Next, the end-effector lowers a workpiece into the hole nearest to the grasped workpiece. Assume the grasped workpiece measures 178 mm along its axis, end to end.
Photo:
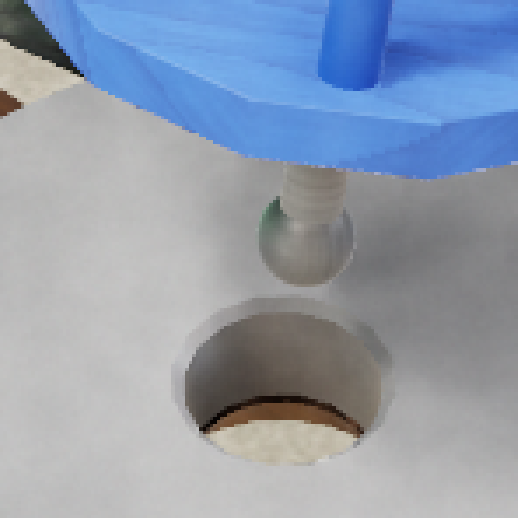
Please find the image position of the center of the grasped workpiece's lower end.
x=299, y=277

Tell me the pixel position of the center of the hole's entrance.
x=283, y=380

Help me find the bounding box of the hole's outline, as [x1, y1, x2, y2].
[181, 303, 385, 460]

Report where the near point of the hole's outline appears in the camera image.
x=282, y=461

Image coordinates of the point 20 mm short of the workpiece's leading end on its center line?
x=333, y=69

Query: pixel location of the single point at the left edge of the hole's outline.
x=178, y=378

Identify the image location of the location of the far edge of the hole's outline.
x=284, y=302

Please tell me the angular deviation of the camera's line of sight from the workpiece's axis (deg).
54°

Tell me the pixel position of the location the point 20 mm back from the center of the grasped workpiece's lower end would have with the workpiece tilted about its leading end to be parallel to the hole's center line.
x=302, y=100

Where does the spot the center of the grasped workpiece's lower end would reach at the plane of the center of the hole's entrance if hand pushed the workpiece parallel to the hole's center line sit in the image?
x=297, y=369

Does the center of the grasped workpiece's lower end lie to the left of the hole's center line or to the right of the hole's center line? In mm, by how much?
right, 1.2 mm

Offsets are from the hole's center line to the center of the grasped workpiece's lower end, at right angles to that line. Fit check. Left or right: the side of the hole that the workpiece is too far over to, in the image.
Right

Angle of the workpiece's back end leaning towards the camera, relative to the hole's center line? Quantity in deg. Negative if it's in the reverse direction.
-12

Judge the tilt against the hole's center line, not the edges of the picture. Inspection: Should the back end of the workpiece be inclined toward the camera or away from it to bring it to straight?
The back end should be inclined 12° toward the camera.

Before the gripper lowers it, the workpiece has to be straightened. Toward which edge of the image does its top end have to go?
Left

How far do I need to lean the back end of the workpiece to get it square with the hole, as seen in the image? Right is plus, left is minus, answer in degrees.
-7°

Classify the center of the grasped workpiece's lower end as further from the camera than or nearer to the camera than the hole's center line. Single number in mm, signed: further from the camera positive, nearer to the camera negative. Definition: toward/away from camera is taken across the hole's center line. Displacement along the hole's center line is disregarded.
+1.2

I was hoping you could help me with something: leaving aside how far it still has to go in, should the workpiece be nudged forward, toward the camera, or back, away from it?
forward
